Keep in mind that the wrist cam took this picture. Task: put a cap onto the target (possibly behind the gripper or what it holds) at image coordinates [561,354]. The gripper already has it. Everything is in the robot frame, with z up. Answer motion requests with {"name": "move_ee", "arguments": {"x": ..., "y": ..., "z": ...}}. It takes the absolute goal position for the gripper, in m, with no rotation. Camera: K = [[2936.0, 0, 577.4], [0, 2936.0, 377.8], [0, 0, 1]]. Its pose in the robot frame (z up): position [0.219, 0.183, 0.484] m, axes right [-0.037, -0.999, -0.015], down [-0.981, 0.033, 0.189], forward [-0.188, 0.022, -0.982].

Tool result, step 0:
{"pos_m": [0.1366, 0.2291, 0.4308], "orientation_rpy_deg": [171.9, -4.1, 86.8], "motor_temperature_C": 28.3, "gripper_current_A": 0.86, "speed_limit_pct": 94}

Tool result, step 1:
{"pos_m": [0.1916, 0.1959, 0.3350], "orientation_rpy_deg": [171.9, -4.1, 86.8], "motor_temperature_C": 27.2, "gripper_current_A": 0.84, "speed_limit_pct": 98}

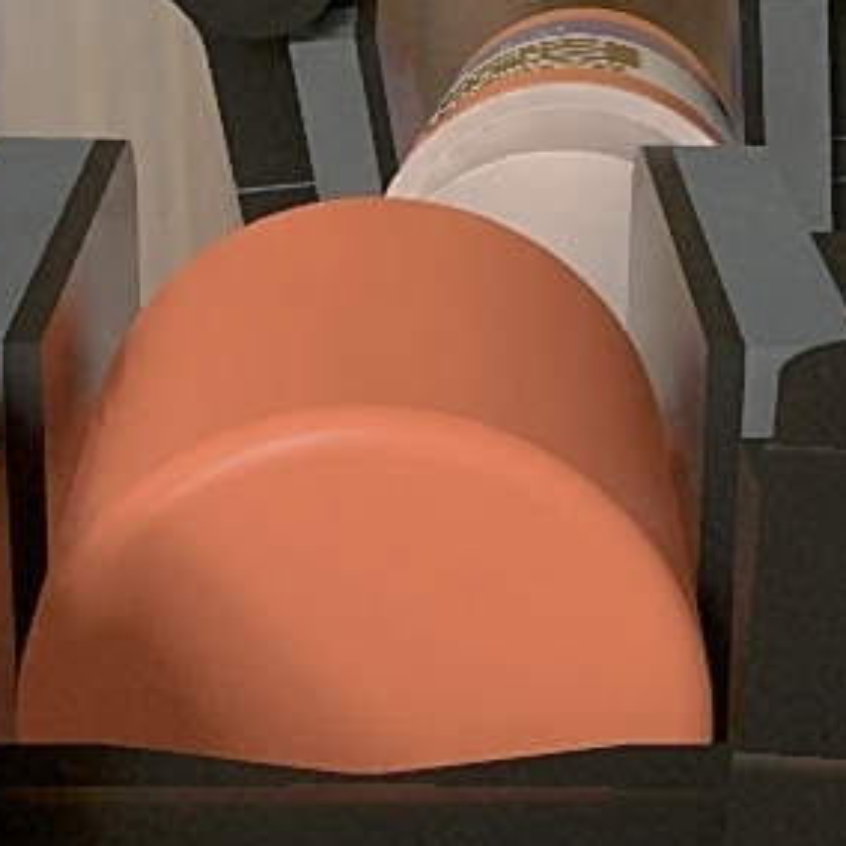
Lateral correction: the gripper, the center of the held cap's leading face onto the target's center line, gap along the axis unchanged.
{"name": "move_ee", "arguments": {"x": 0.1910, "y": 0.1880, "z": 0.3350}}
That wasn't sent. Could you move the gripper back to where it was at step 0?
{"name": "move_ee", "arguments": {"x": 0.1366, "y": 0.2291, "z": 0.4308}}
